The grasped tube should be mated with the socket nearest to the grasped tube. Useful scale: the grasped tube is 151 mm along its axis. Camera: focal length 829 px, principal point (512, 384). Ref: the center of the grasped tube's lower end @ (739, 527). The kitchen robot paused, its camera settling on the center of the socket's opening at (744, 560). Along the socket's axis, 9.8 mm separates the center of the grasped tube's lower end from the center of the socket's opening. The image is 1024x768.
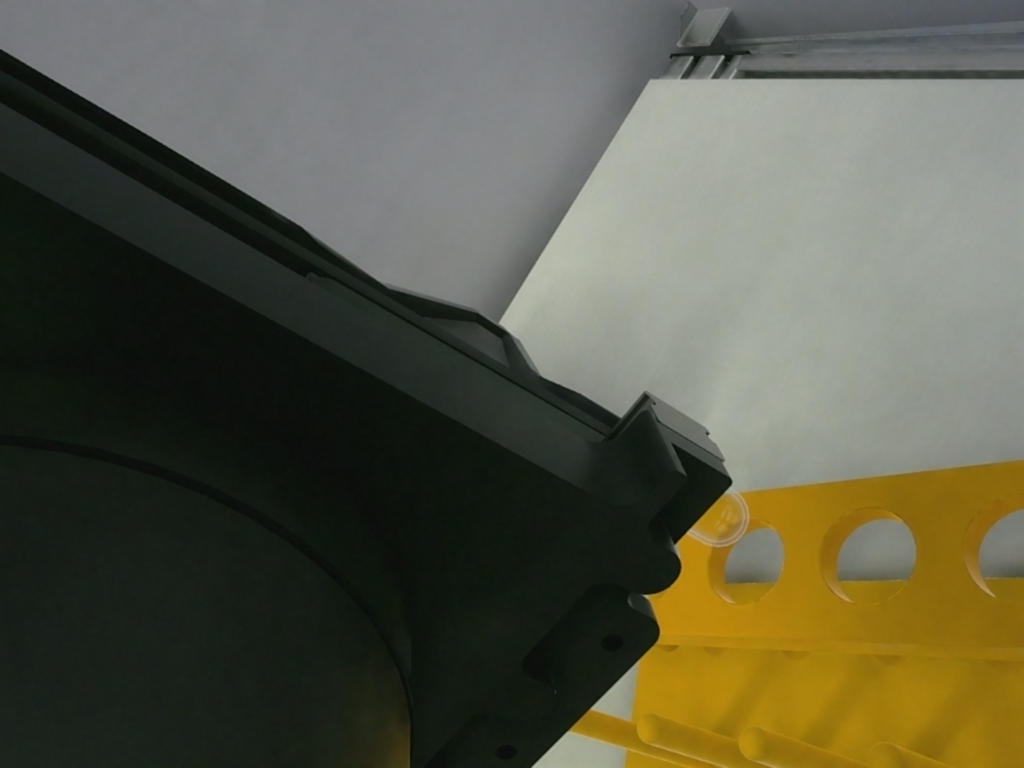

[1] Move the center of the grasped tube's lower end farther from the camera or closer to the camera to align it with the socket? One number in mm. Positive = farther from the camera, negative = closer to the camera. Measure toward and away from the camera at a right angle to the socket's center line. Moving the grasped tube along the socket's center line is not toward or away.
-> 2

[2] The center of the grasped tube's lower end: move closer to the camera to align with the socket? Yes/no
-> No
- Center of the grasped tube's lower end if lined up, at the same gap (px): (721, 547)
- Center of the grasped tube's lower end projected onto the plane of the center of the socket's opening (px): (761, 540)

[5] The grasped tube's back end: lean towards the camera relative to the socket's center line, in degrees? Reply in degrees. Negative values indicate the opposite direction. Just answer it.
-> -12.3

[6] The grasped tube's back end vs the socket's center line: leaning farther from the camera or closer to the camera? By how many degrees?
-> Farther, 12.3 deg
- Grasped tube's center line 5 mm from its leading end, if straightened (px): (727, 521)
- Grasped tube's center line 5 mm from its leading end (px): (724, 519)
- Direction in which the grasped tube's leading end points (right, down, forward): [0.81, 0.47, 0.34]
